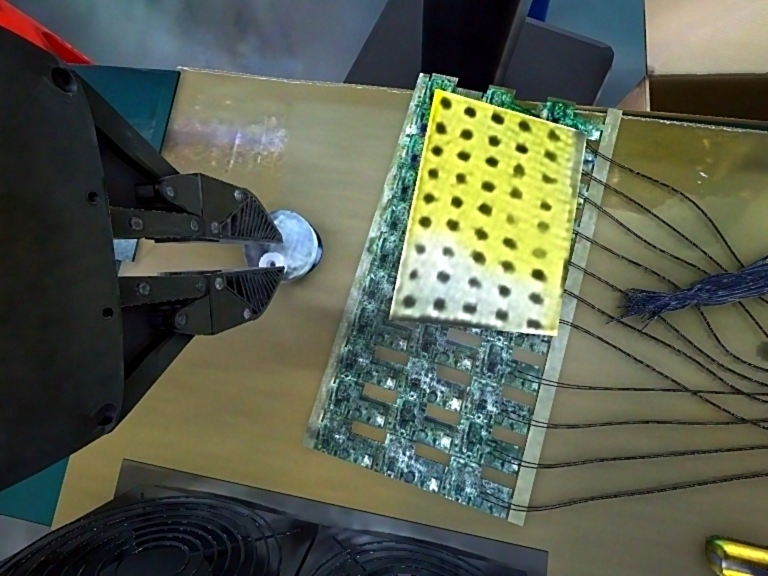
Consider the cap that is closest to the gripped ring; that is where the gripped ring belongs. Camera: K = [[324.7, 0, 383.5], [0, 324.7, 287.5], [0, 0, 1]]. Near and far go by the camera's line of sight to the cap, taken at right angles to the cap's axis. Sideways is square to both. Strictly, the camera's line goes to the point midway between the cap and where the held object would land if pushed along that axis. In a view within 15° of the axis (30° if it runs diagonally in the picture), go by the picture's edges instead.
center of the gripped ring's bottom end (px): (274, 265)
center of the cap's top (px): (277, 244)
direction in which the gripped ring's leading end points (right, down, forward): [0.10, 0.02, 0.99]
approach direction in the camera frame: [0.09, 0.14, 0.99]
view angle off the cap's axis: 28°
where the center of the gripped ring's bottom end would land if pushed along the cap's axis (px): (278, 267)
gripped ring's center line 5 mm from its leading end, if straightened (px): (271, 263)
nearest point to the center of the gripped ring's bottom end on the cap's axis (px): (274, 242)
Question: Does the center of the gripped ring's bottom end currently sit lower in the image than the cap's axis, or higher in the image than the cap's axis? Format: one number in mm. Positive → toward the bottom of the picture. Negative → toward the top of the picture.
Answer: 12
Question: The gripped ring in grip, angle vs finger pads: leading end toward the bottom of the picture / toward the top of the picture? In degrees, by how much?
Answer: Unclear from this view: probably between 16° up and 13° down. I'd look again from closer, or from another side.
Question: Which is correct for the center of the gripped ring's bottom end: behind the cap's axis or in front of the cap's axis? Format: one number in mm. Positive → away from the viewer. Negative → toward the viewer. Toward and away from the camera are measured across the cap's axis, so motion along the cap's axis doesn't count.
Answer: -8
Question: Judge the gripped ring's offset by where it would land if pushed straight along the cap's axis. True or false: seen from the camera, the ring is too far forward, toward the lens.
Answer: True
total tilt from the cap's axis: 7°
